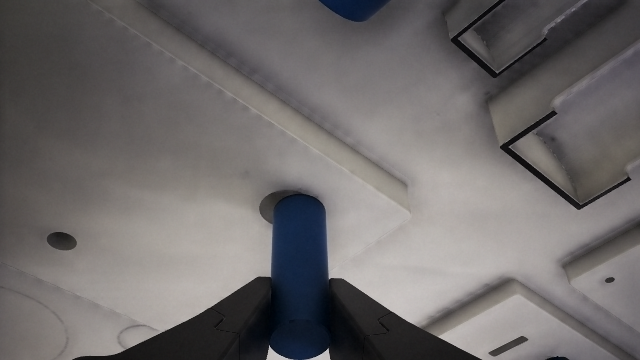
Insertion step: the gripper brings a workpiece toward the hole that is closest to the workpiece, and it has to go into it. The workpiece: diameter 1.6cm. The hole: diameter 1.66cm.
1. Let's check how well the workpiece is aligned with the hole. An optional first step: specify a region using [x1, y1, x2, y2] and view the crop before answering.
[150, 70, 440, 360]
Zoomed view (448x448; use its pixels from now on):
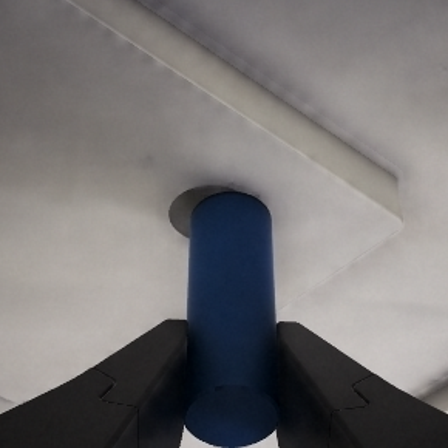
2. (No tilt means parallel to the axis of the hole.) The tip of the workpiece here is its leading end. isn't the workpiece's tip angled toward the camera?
no
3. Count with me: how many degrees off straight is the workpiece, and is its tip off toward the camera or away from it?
7 degrees, away from the camera.
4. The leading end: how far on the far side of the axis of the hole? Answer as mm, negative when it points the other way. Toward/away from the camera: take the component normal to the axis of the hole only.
-0.3
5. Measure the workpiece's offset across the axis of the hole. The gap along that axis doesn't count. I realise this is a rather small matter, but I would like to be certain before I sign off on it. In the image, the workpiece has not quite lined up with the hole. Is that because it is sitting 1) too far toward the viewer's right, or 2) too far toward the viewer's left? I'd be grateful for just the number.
1
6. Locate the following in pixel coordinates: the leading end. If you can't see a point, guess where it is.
[230, 220]
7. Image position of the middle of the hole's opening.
[211, 215]
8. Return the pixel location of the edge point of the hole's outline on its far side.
[212, 243]
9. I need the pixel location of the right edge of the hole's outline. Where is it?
[254, 215]
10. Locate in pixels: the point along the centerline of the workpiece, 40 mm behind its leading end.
[231, 378]
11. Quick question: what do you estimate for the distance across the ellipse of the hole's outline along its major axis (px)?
85 px
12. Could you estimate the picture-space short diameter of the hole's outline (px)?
57 px
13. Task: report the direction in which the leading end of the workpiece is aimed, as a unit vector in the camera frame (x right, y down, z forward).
[-0.02, -0.63, 0.77]
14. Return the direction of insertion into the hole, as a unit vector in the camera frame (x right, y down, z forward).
[-0.02, -0.72, 0.70]
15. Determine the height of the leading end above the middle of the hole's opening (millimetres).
1.6 mm
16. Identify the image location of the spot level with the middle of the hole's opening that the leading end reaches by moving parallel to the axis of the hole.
[230, 214]
